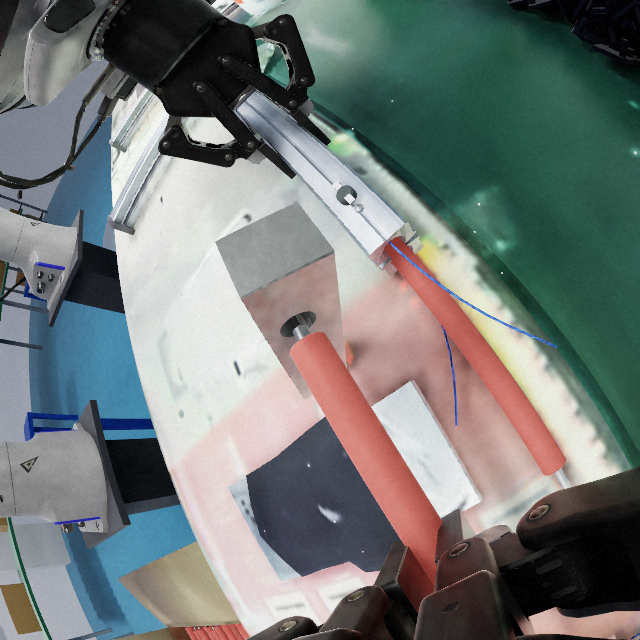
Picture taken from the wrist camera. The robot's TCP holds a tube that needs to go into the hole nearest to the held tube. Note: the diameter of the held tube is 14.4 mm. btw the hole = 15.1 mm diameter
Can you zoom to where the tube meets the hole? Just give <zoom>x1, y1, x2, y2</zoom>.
<zoom>220, 270, 410, 460</zoom>
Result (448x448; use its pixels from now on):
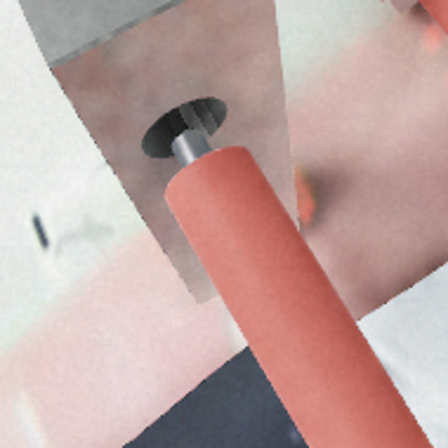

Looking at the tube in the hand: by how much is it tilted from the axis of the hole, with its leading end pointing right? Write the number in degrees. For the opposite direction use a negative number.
-1

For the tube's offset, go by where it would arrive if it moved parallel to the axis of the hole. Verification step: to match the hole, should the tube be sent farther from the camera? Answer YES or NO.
YES

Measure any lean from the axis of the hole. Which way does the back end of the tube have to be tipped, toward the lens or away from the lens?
Toward the lens

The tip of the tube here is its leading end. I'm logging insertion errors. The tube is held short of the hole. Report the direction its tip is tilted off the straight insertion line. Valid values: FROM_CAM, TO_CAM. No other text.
TO_CAM

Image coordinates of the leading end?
x=184, y=136

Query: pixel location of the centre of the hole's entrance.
x=185, y=128

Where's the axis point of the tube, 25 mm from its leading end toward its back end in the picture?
x=267, y=276

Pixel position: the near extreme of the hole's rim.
x=173, y=108

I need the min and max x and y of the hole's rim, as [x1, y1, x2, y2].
[141, 97, 227, 158]

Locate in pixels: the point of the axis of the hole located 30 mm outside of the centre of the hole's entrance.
x=276, y=288

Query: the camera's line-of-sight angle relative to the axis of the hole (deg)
62

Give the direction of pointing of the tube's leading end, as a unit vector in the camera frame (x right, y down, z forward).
[-0.49, -0.79, 0.37]

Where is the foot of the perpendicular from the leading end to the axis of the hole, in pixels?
x=194, y=145

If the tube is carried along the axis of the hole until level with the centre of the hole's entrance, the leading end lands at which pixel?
x=174, y=119

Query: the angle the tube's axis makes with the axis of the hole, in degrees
5
